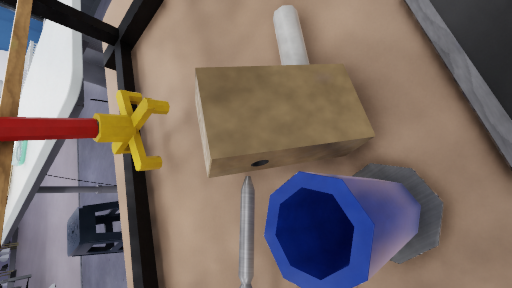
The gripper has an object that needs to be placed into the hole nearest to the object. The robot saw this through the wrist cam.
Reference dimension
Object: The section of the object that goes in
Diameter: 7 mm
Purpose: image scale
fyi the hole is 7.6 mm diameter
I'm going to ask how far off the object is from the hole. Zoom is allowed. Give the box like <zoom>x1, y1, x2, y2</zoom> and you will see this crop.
<zoom>180, 140, 290, 250</zoom>
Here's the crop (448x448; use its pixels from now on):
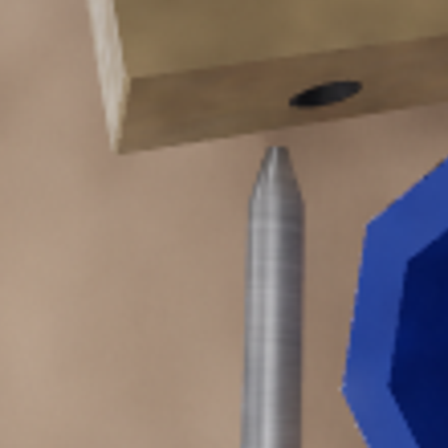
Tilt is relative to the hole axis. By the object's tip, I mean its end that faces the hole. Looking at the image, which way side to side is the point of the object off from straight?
Right
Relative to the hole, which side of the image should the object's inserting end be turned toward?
Left
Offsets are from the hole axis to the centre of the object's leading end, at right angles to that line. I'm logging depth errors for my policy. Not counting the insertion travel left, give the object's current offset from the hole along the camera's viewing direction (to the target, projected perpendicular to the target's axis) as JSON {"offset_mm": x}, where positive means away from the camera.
{"offset_mm": 7.3}
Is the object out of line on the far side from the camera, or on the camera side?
On the far side from the camera, 7.3 mm.
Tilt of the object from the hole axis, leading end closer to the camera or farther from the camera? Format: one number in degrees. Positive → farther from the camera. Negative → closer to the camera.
-2
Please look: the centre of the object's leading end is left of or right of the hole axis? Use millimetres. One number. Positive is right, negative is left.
-7.3
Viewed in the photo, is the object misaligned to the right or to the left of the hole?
Left
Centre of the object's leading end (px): (277, 148)
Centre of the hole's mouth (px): (325, 94)
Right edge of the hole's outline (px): (356, 87)
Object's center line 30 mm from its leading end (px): (272, 406)
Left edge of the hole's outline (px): (294, 102)
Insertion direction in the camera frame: [-0.23, -0.91, 0.36]
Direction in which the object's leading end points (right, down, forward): [0.01, -0.95, 0.32]
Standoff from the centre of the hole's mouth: 3.1 mm
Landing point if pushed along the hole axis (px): (271, 124)
